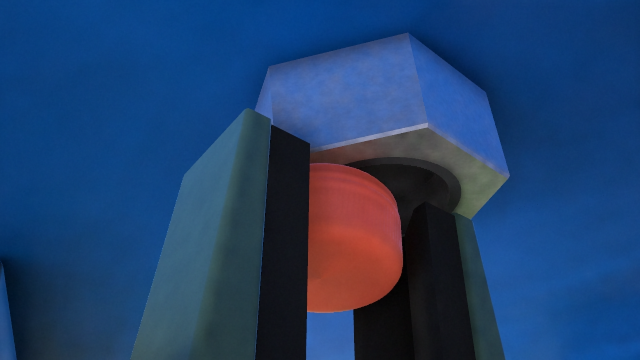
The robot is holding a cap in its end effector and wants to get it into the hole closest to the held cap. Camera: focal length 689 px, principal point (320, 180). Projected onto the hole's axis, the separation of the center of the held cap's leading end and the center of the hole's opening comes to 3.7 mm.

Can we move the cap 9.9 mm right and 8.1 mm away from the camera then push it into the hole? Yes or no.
No. Swing the cap's tail end 6 deg right and 8 deg away from the camera, pivoting on its leading end. Then make that move, and slide it straight in.
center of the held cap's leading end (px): (322, 209)
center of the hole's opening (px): (374, 206)
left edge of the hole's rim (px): (299, 216)
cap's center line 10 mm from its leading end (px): (321, 254)
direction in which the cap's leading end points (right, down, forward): [0.02, -0.77, 0.64]
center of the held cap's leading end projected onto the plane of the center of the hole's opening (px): (321, 192)
